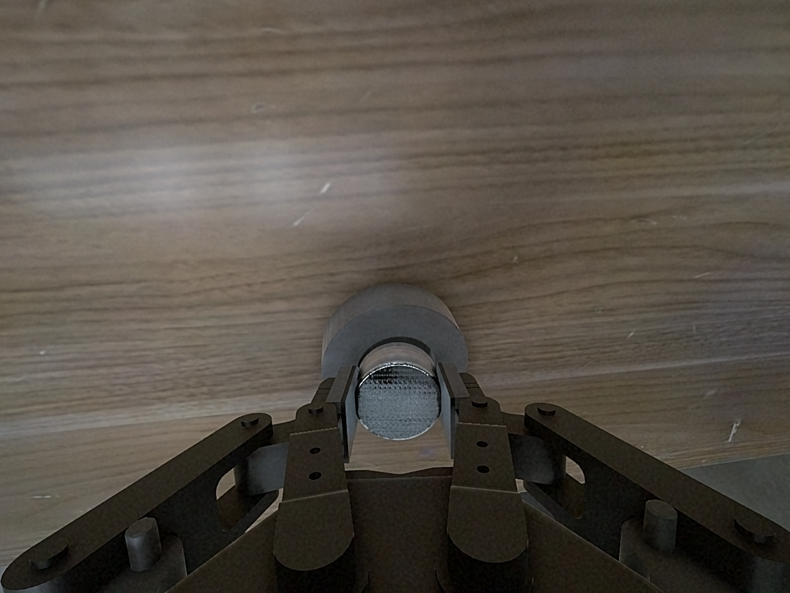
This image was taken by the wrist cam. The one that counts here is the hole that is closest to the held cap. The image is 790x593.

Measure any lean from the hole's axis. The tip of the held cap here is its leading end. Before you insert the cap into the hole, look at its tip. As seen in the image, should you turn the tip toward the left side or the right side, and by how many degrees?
The left side, 5 degrees

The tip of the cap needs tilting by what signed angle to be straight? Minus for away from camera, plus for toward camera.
+13°

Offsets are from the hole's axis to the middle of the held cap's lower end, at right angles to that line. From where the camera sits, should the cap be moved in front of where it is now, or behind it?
behind
